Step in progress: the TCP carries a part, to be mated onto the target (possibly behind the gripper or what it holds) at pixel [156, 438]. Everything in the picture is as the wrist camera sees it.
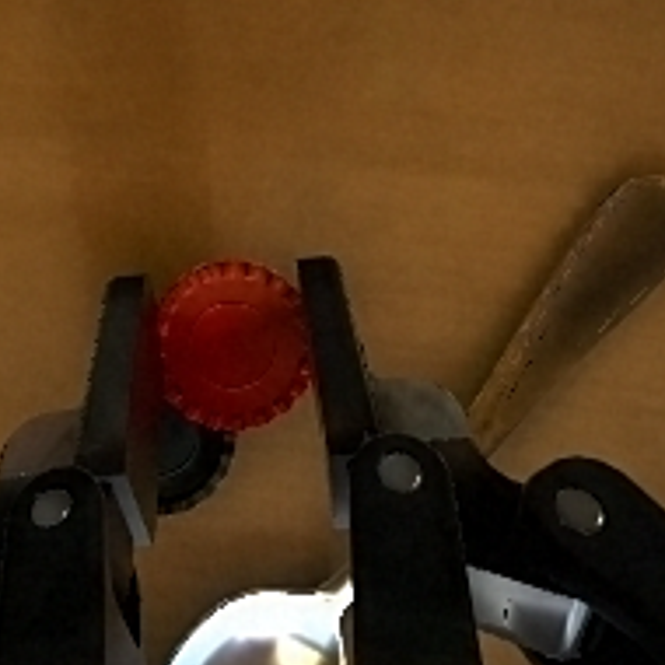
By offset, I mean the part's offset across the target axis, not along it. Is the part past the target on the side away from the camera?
No
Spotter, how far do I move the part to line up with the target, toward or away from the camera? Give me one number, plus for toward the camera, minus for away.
-24 mm
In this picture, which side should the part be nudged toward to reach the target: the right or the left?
It should be nudged toward the left.
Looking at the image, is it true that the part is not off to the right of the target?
No
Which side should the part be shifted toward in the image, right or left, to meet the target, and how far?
Left, 11 mm
